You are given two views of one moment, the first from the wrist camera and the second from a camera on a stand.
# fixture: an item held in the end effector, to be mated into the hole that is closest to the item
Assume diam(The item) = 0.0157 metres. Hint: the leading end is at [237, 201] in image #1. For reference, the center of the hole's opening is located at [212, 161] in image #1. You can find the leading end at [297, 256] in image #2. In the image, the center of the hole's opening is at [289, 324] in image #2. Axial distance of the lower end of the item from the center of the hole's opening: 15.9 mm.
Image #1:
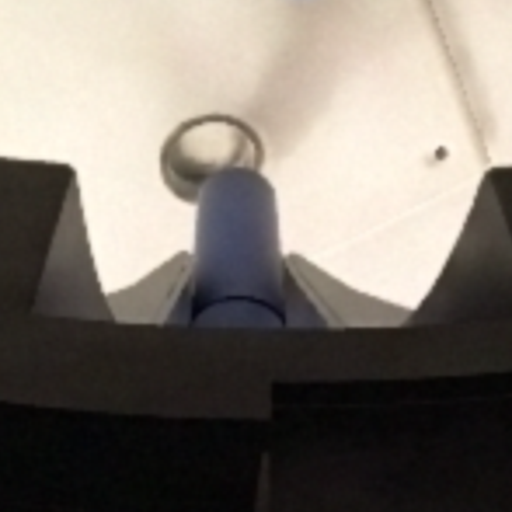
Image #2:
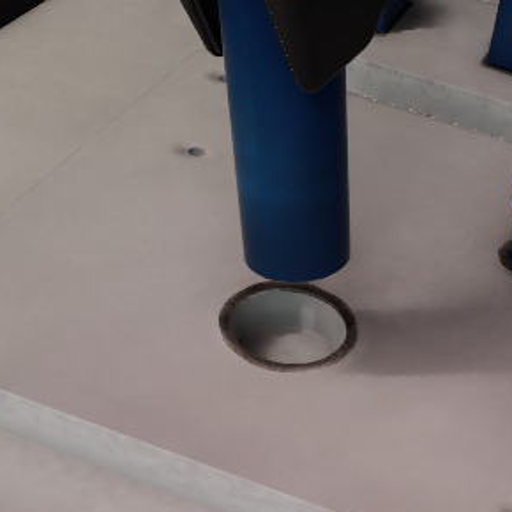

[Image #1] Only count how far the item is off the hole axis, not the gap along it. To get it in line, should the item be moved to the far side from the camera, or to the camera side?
To the camera side, 3 mm.

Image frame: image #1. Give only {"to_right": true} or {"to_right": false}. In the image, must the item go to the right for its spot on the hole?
{"to_right": false}

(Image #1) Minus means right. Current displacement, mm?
-2 mm

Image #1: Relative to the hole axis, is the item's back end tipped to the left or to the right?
Left

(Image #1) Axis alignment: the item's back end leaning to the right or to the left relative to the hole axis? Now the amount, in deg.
9.6 degrees left
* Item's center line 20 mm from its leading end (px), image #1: [237, 249]
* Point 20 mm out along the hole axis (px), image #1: [228, 201]
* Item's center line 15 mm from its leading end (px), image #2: [291, 161]
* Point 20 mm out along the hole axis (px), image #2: [298, 221]
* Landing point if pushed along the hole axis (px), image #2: [290, 337]
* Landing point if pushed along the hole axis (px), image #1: [223, 169]

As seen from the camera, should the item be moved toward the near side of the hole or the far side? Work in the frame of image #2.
far

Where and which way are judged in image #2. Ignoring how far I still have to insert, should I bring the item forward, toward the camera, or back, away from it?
I should bring it back.
